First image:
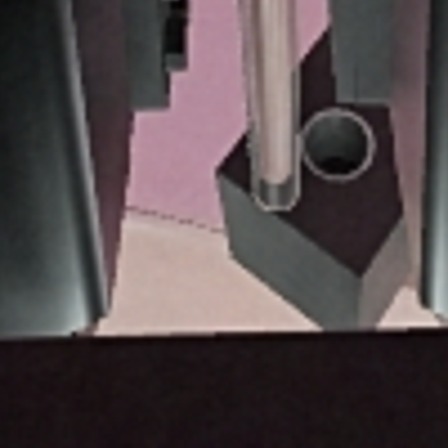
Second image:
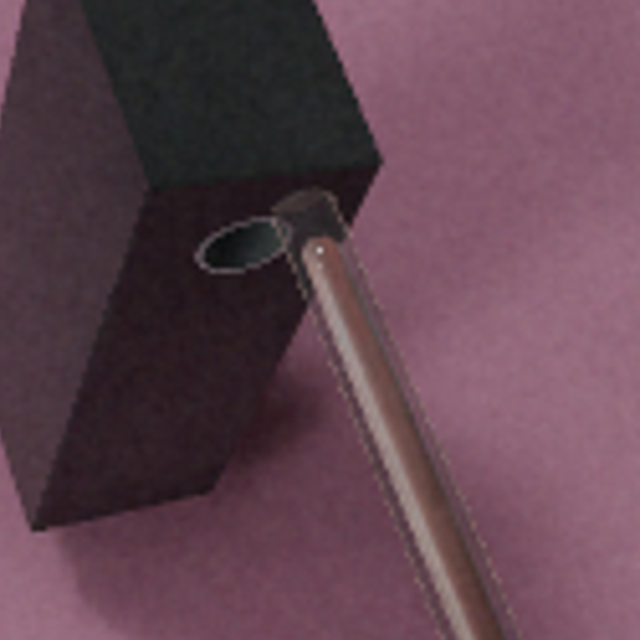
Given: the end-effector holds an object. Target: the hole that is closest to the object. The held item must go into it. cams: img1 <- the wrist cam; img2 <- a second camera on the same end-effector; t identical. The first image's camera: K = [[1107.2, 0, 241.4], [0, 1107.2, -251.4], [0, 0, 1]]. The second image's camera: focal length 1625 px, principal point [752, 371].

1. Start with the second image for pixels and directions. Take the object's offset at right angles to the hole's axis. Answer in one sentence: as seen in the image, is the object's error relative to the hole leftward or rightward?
Its error is rightward.
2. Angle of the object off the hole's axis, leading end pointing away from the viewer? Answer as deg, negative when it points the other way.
-6.8
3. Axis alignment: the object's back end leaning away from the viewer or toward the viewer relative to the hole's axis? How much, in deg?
6.8° away
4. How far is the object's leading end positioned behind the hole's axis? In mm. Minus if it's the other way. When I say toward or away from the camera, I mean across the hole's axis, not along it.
-9.8
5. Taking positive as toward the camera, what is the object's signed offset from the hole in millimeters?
+9.8 mm
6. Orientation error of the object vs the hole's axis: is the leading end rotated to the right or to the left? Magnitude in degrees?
0.5° left
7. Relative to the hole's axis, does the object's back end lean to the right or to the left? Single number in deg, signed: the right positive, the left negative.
0.5
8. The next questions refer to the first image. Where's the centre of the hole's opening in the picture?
[337, 144]
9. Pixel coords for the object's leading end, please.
[276, 192]
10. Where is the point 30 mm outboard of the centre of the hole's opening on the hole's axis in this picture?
[337, 44]
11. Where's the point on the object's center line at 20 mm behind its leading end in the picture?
[272, 114]
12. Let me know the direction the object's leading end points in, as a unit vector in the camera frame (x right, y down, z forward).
[0.04, 0.77, 0.63]
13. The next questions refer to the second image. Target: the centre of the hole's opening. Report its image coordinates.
[245, 246]
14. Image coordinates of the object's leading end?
[300, 201]
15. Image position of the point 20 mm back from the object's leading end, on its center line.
[368, 365]
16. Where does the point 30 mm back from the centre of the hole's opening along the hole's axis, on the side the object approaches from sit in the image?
[337, 478]
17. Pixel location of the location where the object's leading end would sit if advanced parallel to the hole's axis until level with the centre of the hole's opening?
[293, 183]
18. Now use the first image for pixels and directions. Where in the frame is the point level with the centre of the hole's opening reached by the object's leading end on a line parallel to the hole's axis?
[277, 198]
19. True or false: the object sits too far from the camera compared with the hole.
False
